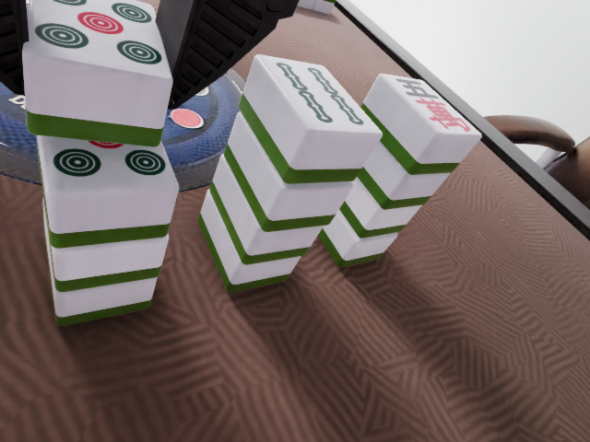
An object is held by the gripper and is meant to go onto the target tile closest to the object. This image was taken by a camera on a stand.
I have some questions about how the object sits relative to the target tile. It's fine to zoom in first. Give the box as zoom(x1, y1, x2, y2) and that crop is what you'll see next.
zoom(0, 0, 300, 300)
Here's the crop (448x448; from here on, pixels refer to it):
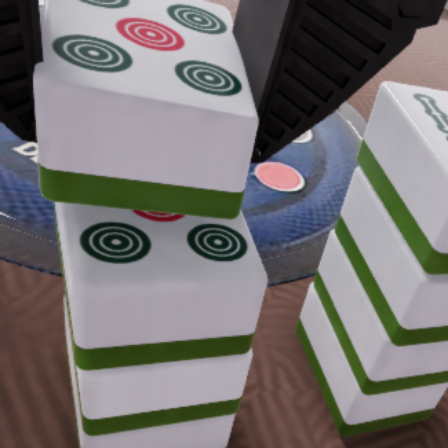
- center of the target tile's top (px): (158, 203)
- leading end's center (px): (143, 143)
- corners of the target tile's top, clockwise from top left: (48, 129), (217, 144), (272, 280), (71, 288)
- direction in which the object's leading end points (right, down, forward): [-0.39, 0.66, 0.65]

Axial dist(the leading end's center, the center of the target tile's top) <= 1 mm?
no
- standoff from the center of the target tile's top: 0.0041 m
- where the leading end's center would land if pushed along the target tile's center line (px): (142, 158)

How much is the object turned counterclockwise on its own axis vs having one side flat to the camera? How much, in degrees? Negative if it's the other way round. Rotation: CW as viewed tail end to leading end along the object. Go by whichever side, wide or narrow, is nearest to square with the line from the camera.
3.8

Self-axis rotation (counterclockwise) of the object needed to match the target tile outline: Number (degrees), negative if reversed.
6.6

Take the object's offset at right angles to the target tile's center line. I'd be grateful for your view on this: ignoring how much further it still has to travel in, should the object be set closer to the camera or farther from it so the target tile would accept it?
closer

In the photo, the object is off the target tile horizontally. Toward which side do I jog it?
The right side

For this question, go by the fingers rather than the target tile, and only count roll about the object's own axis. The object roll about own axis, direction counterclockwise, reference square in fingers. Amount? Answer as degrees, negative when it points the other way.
-5.3
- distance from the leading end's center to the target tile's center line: 0.0161 m
